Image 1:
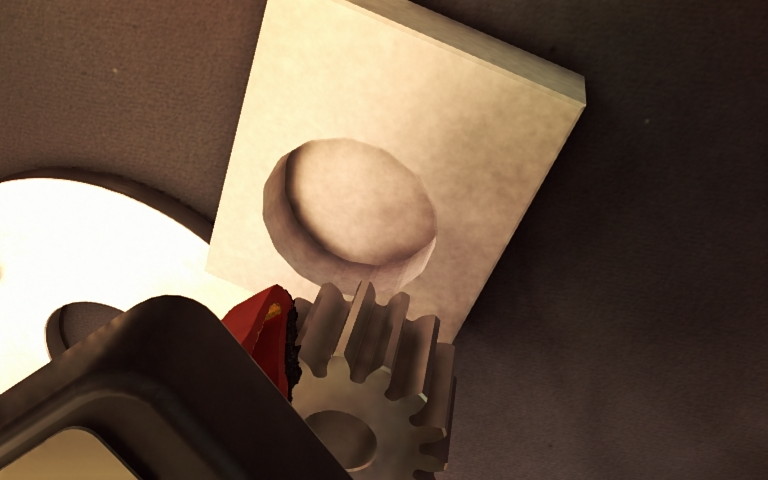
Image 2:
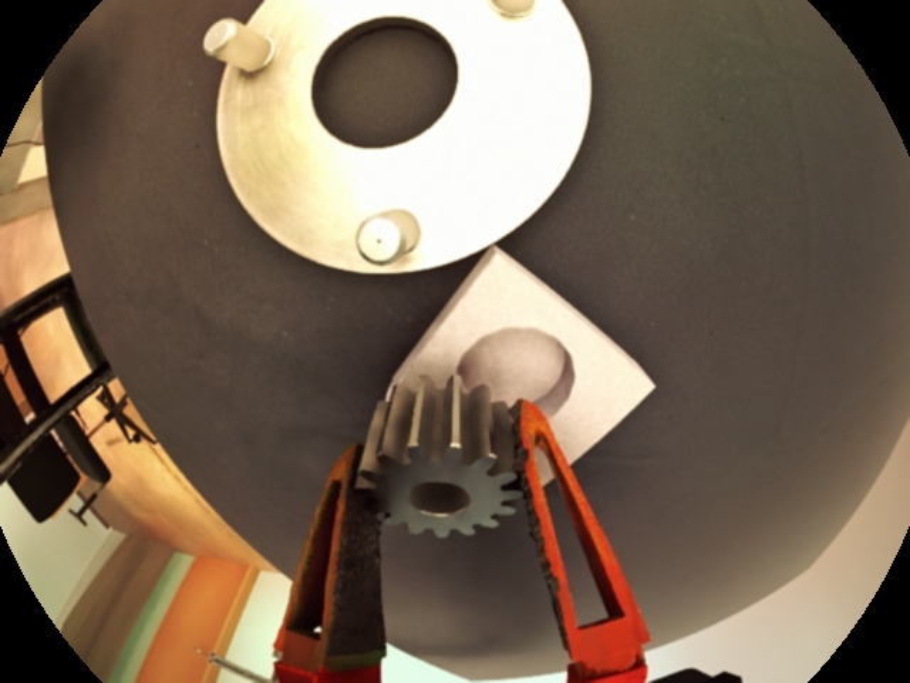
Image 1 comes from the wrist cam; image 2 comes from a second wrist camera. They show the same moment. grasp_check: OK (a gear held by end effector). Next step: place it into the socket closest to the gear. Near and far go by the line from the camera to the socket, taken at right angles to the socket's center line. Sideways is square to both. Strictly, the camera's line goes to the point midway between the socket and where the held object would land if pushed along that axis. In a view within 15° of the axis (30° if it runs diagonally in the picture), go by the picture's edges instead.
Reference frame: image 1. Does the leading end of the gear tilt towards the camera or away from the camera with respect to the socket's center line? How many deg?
4.2° away
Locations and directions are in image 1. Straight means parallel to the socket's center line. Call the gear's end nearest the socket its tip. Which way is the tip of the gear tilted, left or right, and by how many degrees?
Left, 2.3 degrees
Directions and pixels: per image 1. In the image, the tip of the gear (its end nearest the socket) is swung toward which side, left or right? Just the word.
left
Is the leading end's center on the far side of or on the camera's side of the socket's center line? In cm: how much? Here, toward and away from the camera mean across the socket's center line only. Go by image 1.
1.7 cm to the far side
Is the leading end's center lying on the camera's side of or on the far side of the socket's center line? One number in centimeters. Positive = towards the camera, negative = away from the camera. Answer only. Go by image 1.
-1.7
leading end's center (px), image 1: (363, 359)
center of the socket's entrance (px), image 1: (346, 222)
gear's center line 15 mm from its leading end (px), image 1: (349, 404)
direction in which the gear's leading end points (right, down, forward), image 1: [0.17, -0.46, 0.87]
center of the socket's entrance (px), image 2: (515, 383)
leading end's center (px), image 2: (442, 429)
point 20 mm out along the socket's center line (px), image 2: (522, 418)
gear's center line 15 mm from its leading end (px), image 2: (440, 468)
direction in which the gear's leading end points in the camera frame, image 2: [0.01, -0.49, 0.87]
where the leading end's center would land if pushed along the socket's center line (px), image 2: (447, 389)
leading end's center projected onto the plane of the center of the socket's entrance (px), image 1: (386, 302)
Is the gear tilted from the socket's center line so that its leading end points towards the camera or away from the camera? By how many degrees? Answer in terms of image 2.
4.5° towards
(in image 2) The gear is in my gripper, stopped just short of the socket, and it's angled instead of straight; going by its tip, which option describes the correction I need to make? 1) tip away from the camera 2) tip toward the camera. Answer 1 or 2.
1
